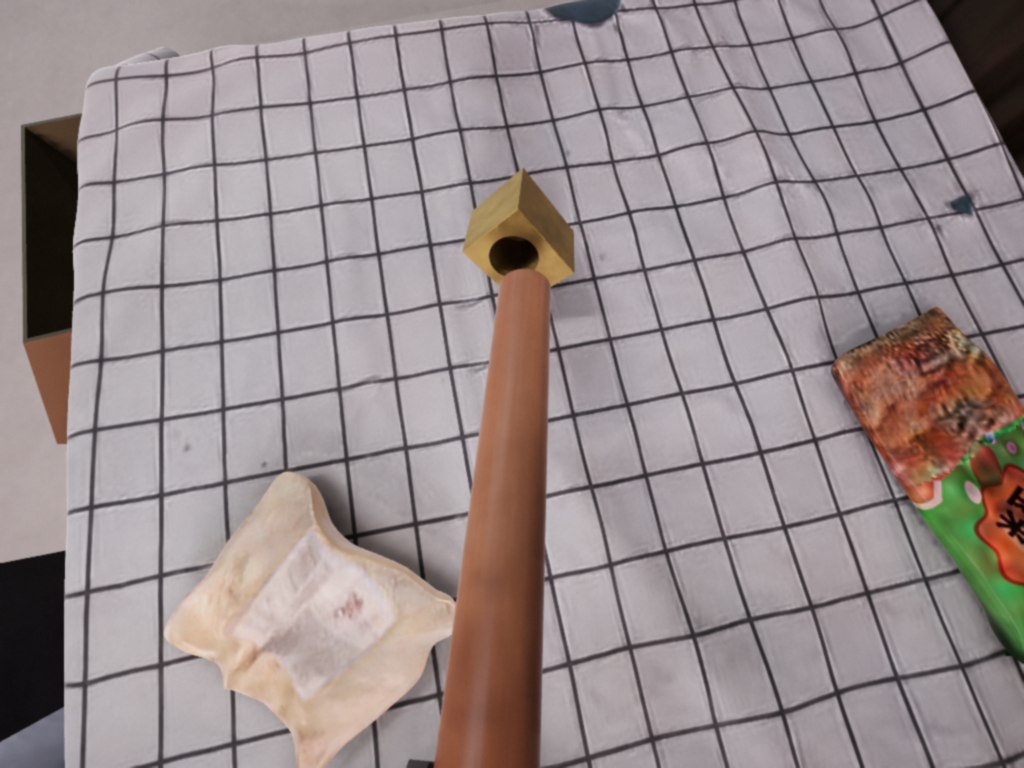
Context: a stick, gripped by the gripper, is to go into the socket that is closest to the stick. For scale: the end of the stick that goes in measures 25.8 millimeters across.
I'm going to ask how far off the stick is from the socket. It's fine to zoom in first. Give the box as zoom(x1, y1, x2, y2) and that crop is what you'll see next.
zoom(380, 120, 740, 480)
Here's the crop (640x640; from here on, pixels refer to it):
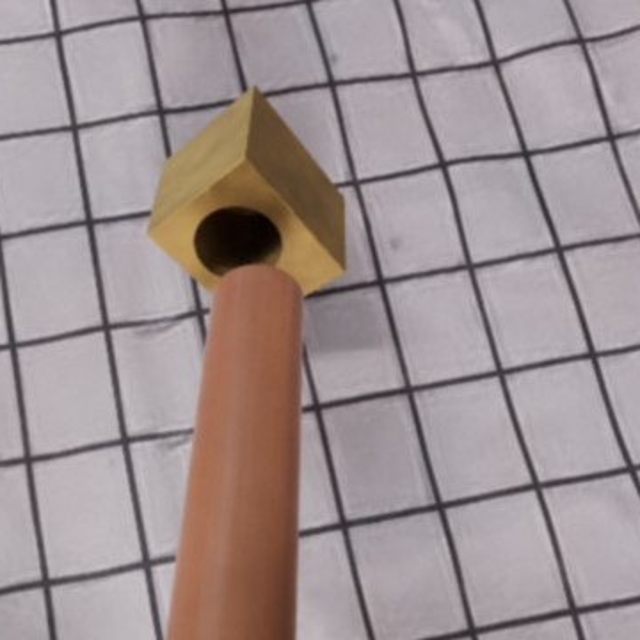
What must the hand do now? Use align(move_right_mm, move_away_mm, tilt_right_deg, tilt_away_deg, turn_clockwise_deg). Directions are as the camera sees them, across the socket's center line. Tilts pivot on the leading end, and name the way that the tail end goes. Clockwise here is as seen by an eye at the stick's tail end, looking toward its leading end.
align(-7.5, 7.4, 0, 0, 0)
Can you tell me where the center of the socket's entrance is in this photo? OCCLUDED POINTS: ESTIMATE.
[238, 246]
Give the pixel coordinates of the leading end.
[257, 300]
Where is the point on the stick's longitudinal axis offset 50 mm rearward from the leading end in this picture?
[246, 444]
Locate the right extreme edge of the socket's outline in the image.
[282, 250]
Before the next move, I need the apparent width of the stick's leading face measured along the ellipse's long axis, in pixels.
92 px
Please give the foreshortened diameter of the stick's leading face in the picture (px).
71 px
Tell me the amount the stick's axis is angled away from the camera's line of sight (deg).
42 deg
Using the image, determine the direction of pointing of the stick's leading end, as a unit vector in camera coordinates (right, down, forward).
[0.07, -0.83, 0.56]
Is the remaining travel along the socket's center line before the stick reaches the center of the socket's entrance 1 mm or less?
No
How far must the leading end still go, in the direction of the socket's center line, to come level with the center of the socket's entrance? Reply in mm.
32.2 mm
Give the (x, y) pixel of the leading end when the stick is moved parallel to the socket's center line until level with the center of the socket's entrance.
[264, 228]
